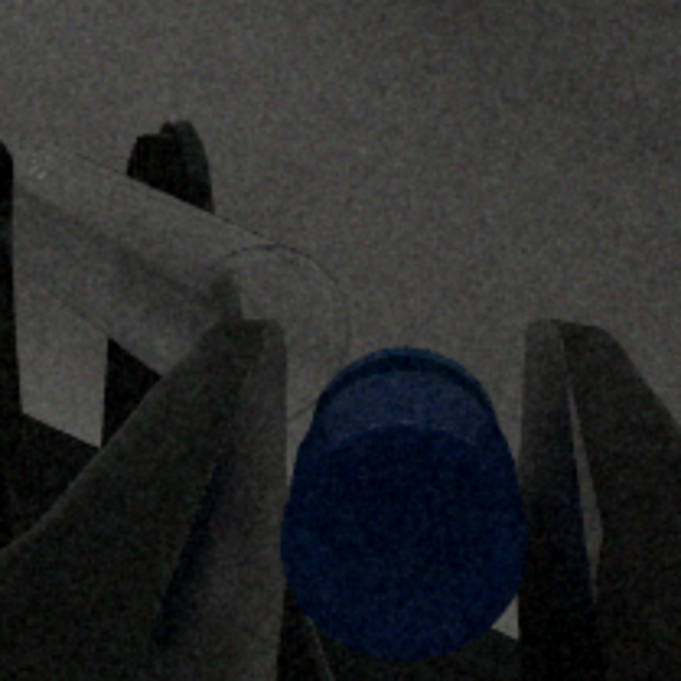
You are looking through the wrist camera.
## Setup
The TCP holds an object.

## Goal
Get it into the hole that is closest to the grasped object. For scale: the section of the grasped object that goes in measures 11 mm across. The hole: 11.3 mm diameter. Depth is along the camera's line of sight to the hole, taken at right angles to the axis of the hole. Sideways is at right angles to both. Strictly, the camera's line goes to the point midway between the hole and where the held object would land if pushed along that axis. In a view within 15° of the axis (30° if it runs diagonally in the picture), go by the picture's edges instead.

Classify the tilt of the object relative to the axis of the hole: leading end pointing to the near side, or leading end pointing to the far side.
Far side
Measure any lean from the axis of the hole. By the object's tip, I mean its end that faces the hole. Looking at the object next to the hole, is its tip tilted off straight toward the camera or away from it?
Its tip is tilted off away from the camera.
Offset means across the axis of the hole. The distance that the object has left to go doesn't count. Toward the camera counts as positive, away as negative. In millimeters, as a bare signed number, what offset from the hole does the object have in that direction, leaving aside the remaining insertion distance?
-3
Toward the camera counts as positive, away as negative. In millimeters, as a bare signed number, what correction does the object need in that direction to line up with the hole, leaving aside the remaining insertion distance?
3
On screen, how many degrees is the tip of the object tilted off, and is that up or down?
18°, up
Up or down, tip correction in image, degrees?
Down 18°
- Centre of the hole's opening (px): [264, 337]
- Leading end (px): [404, 428]
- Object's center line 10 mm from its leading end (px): [404, 494]
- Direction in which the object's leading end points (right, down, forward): [0.02, -0.16, 0.99]
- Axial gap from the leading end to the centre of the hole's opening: 19 mm
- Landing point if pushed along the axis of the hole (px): [300, 366]
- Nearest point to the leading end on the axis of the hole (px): [364, 395]
